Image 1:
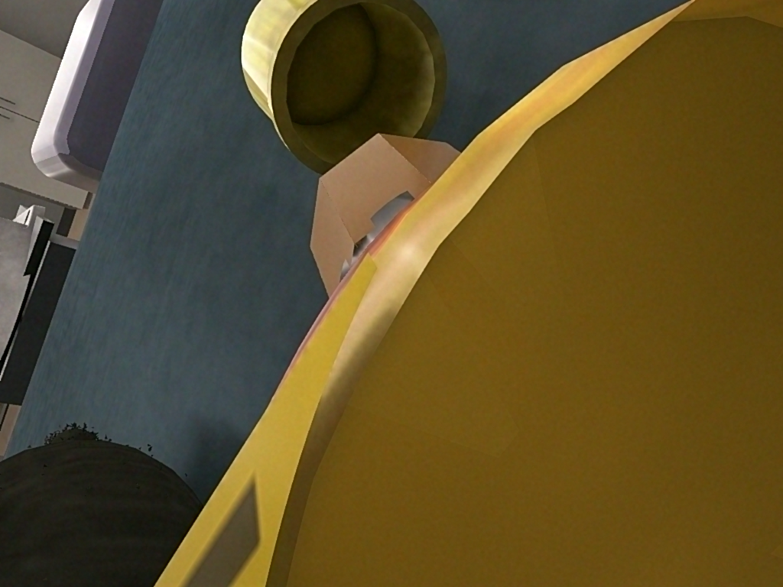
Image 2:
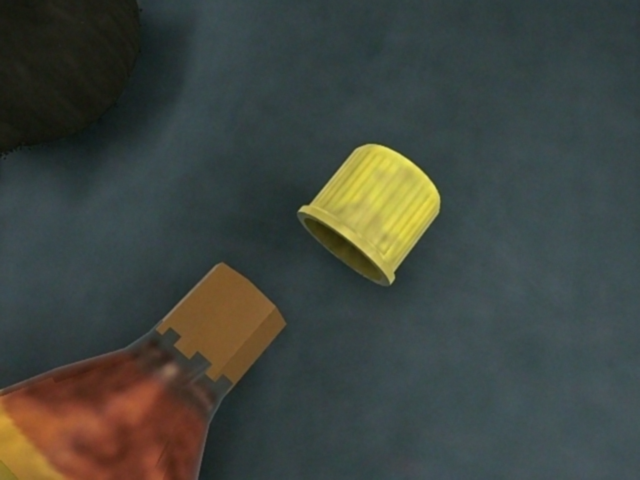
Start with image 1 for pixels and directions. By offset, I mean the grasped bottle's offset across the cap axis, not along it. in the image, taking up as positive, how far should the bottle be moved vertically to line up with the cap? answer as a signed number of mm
+12 mm

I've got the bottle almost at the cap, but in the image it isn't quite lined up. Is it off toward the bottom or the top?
bottom

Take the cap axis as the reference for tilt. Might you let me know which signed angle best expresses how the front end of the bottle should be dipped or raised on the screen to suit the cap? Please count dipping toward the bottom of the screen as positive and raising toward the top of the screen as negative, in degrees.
-6.5°

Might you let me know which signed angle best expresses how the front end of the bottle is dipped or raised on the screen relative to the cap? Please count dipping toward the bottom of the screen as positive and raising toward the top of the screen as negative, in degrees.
+6.5°

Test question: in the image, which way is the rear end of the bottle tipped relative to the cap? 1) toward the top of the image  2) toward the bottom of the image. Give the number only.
1

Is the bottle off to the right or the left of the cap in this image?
The left

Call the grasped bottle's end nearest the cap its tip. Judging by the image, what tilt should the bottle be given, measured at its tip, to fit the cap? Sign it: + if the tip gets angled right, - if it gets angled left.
-10.0°

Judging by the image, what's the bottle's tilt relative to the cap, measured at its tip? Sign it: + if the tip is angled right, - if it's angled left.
10.0°

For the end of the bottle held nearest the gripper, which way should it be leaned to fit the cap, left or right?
right
